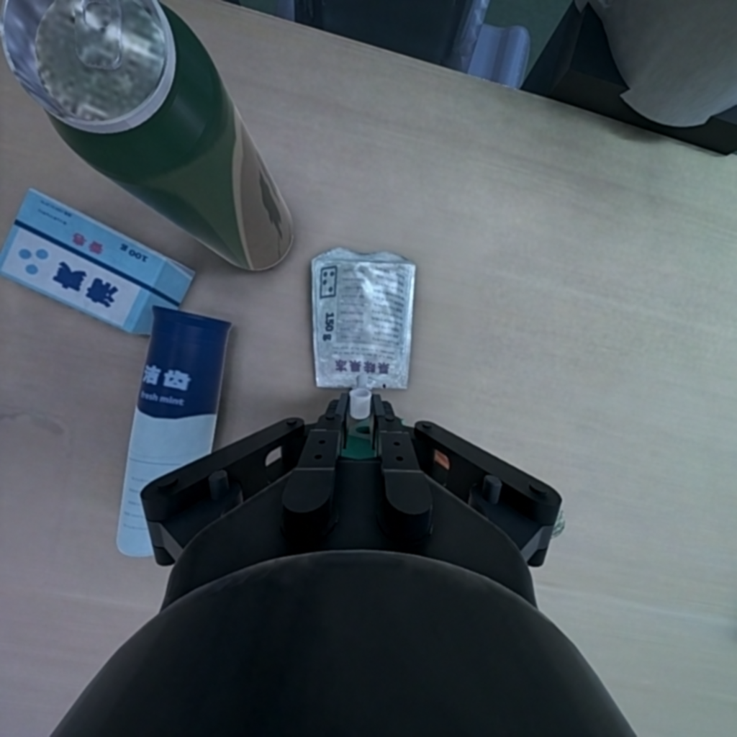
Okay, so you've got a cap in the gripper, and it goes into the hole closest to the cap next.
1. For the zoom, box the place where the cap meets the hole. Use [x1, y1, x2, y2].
[310, 360, 410, 460]
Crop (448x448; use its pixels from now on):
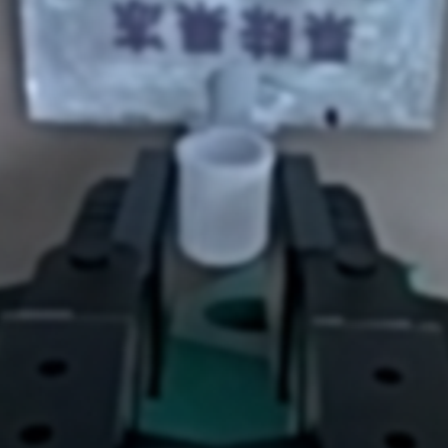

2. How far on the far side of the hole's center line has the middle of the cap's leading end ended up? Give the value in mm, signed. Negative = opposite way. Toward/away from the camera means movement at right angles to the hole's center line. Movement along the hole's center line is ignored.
-0.3

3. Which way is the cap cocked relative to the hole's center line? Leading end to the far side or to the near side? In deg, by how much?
15° to the far side

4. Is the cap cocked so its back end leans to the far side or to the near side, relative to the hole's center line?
Near side

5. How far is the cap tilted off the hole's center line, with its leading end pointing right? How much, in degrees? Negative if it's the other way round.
0

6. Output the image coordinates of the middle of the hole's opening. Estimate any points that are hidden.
[254, 314]

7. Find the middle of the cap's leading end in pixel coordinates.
[221, 245]

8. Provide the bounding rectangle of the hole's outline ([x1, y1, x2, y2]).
[202, 296, 305, 333]

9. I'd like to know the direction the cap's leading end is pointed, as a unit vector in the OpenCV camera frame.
[-0.04, 0.95, 0.32]

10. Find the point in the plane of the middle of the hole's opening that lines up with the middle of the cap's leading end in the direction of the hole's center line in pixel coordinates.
[219, 313]

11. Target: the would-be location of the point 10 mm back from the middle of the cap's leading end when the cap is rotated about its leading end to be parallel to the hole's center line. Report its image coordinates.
[223, 183]

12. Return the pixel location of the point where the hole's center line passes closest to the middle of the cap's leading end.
[256, 246]

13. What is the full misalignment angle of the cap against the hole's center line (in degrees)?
15
